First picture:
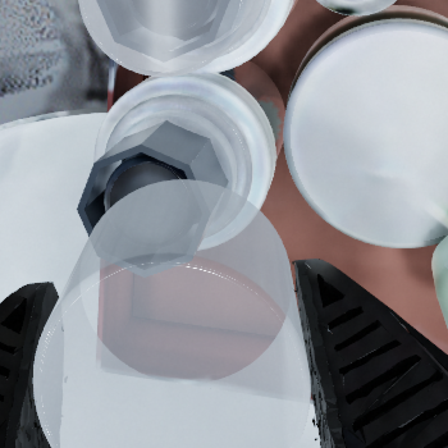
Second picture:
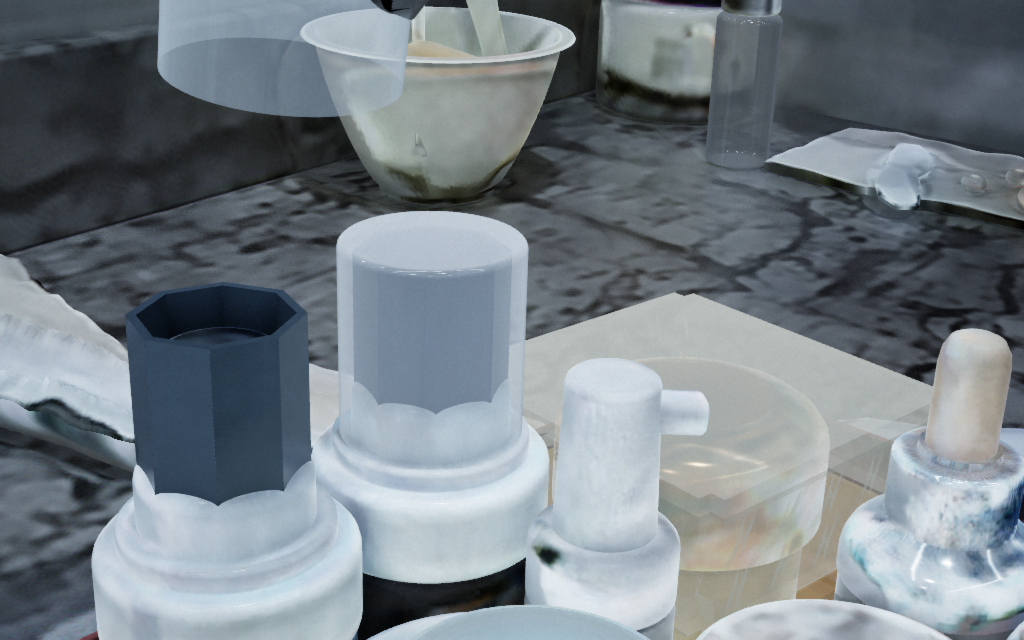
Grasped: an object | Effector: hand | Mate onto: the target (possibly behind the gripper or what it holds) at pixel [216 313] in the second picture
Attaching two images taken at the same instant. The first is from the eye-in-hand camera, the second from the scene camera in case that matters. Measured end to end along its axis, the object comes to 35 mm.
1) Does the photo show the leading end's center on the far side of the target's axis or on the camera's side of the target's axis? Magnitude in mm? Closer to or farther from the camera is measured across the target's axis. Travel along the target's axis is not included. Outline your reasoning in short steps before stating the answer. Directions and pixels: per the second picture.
The second picture: leading end at (282, 74), target at (216, 313)
The first picture: leading end at (184, 283), target at (142, 212)
Let g be the gap along the axis, d the offset away from the second picture's camera, and s the offset to the right in the second picture
s ≈ 10.1 mm
In the second picture it looks 30.5 mm out along the axis: 0.93 g + 0.38 d - 0.01 s = 30.5
In the first picture it looks 11.3 mm across the axis (right is positive): -1.0 d + 0.04 s = 11.3
Solving: g = 37.4 mm, d = -10.9 mm
=> 10.9 mm to the camera's side

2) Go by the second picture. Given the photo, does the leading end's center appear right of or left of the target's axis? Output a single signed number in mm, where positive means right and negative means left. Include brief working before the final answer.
Leading end at (282, 74), target at (216, 313)
Gap along the axis ≈ 37.4 mm
Pushed straight on, it lands at (290, 340)
Its miss has a component of 72.4 px right
Scale that way ≈ 7.16 px/mm
Offset = 72.4 / 7.16 = 10.1 mm
=> 10.1

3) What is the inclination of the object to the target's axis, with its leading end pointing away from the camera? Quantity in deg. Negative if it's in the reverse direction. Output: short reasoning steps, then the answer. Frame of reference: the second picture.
If it were straight, the object would be seen about 77° from end-on
It's seen about 72° from end-on
Its back end leans 77 - 72 = 5° towards the camera, so its leading end points away from the camera
=> 5

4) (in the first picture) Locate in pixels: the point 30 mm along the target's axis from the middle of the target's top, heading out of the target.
(100, 264)

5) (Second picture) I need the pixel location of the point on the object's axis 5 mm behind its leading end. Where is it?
(284, 37)

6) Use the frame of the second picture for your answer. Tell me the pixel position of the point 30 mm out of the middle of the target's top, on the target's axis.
(206, 110)

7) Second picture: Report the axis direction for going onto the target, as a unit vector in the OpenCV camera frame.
[-0.03, 0.92, 0.38]

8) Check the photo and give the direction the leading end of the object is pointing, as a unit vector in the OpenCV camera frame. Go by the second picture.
[-0.14, 0.88, 0.45]

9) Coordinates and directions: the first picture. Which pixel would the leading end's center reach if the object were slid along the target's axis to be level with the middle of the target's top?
(221, 212)
